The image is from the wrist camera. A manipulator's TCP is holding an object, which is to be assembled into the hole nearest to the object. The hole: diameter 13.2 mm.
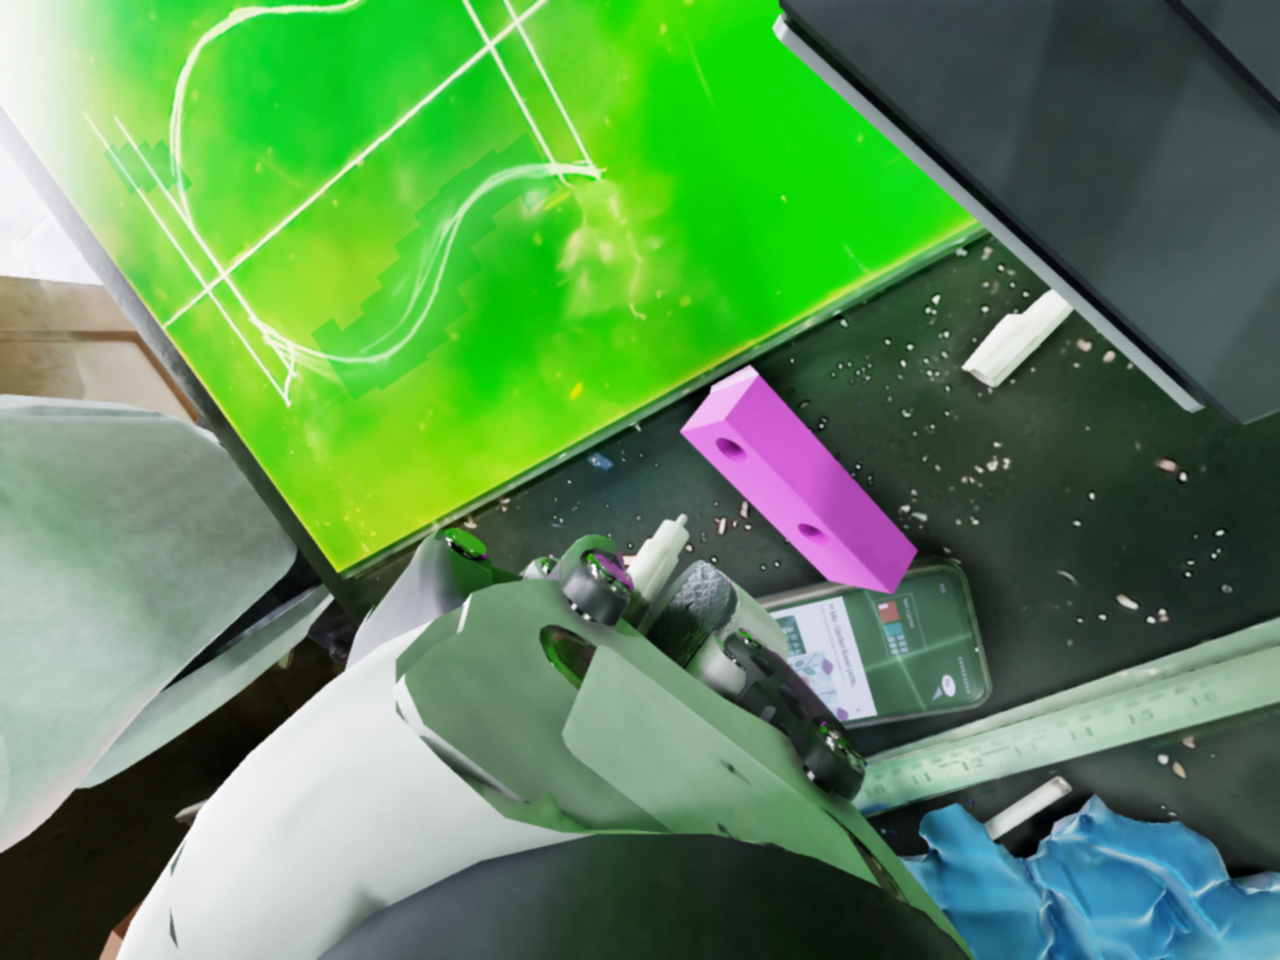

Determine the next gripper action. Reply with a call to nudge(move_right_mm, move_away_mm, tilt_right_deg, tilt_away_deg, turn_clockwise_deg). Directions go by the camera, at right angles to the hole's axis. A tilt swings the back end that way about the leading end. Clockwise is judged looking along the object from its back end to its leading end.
nudge(-0.3, -2.2, -4, 8, 0)
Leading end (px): (685, 515)
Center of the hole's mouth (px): (732, 451)
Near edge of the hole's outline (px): (737, 444)
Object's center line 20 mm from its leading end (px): (654, 563)
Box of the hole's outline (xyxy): [716, 437, 748, 463]
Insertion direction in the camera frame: [0.60, -0.75, 0.27]
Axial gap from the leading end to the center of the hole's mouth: 28 mm
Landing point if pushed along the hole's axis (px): (731, 453)
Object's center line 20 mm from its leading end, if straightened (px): (649, 562)
